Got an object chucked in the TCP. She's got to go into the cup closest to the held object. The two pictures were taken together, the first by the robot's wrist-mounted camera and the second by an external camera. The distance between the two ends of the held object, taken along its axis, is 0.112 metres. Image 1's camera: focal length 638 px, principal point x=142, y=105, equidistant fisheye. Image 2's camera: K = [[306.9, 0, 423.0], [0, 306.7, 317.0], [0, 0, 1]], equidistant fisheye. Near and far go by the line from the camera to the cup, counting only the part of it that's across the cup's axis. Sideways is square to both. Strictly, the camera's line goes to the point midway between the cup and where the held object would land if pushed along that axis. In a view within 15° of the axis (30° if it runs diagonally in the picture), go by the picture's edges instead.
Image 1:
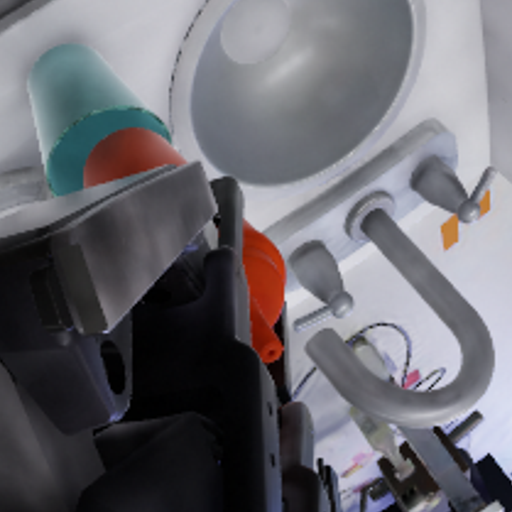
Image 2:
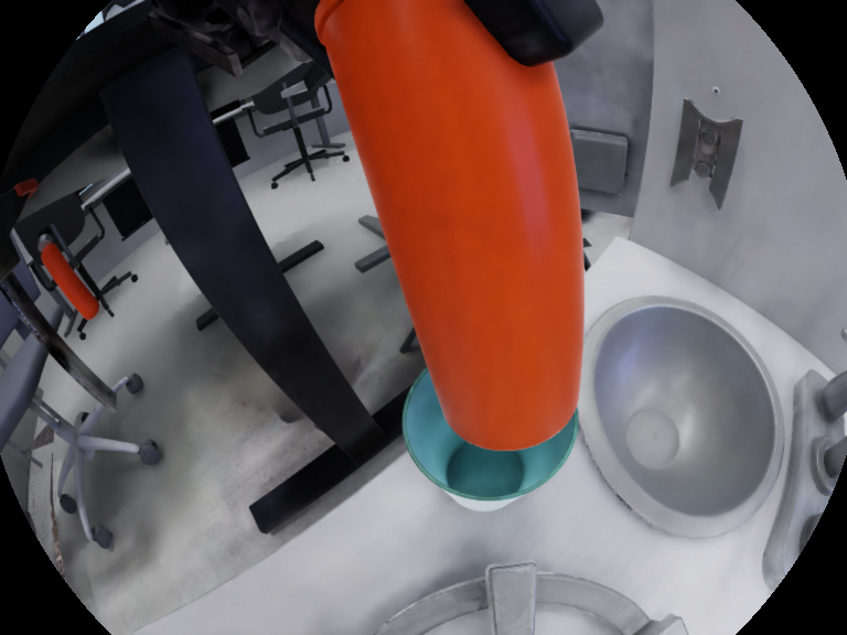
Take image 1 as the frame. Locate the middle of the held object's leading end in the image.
x=129, y=172
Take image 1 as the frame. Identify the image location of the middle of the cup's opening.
x=111, y=163
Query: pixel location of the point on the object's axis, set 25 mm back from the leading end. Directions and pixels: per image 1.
x=150, y=199
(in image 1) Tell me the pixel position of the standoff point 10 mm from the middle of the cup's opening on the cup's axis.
x=119, y=179
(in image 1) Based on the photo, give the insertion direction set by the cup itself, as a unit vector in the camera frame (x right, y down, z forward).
[-0.33, -0.49, 0.80]
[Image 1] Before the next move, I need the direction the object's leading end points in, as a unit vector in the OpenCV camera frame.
[-0.28, -0.25, 0.93]
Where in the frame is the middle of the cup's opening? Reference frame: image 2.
x=491, y=411
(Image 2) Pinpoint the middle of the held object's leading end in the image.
x=510, y=394
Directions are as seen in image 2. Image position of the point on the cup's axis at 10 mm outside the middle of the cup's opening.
x=492, y=393
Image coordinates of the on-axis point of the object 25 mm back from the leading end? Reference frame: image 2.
x=498, y=311
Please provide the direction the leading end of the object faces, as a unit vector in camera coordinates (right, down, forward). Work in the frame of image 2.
[0.26, 0.82, 0.50]
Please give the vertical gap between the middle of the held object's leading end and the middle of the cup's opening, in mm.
7.0
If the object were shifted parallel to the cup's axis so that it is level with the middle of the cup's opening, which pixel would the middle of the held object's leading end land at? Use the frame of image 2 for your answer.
x=507, y=406
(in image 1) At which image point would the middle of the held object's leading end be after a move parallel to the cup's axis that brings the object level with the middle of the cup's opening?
x=123, y=162
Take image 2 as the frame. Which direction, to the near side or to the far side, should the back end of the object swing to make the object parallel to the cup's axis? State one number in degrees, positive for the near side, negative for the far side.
12
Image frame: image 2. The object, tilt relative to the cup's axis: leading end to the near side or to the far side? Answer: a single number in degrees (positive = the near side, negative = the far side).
12
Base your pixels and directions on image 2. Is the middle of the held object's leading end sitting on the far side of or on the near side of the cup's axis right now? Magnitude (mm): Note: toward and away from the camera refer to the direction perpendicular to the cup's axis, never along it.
2.1 mm to the far side
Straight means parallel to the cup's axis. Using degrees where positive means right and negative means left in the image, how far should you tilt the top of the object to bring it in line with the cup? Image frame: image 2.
10°
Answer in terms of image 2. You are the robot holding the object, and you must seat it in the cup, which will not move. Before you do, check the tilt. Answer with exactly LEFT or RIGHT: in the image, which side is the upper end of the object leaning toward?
LEFT
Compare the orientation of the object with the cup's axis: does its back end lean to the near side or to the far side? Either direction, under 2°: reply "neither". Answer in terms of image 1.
Near side
